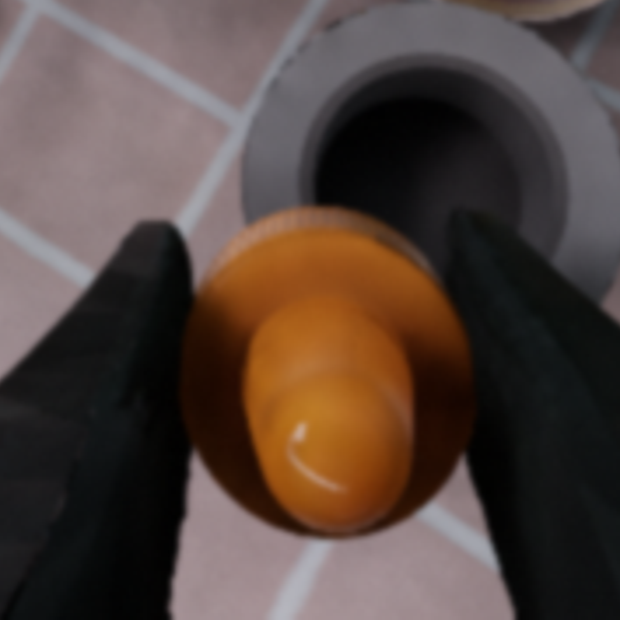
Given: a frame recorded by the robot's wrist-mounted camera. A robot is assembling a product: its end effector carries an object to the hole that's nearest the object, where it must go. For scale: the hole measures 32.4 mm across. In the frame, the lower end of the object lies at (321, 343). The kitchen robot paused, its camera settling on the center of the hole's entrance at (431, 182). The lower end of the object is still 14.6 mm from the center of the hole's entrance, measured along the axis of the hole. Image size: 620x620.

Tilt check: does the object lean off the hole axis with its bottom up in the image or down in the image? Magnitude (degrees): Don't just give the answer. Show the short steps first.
Bottom at (321, 343)
30 mm back along its center line: (328, 411)
If it were straight, that would be at (320, 359)
The difference has a component of 51.9 px down in the image
At about 12.07 px/mm, that's 51.9 / 12.07 = 4.3 mm
Its tail end leans asin(4.3 / 30) = 8° that way, so its bottom points up in the image
Answer: Up, 8°
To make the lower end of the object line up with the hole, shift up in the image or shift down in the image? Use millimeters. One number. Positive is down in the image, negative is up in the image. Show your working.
Bottom at (321, 343), hole at (431, 182)
Gap along the axis ≈ 14.6 mm
Pushed straight in, it lands at (321, 337)
Its miss has a component of 154.7 px down in the image
Scale that way ≈ 7.7 px/mm
Offset = 154.7 / 7.7 = 20.1 mm
Answer: -20.1
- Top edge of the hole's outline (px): (424, 66)
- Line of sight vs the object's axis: 11°
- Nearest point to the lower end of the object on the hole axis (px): (444, 170)
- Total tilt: 8°
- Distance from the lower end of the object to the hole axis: 25.5 mm
